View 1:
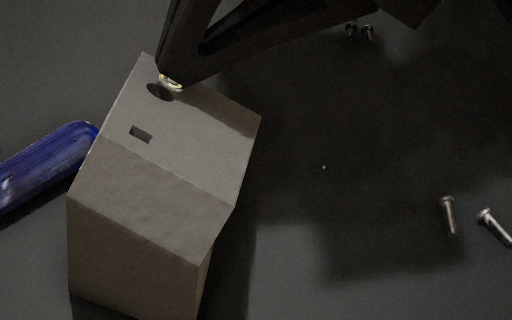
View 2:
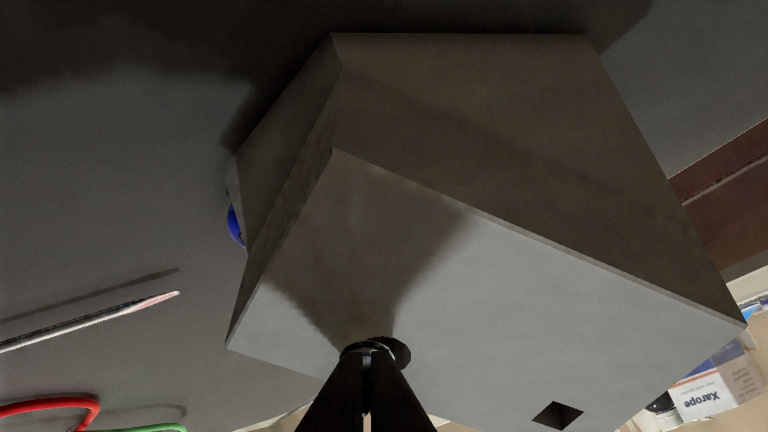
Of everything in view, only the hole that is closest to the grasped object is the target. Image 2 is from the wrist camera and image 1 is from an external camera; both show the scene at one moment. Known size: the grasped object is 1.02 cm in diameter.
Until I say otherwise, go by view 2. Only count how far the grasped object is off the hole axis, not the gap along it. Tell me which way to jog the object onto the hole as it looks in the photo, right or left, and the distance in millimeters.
Right, 2.7 millimeters
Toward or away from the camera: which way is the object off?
Toward the camera
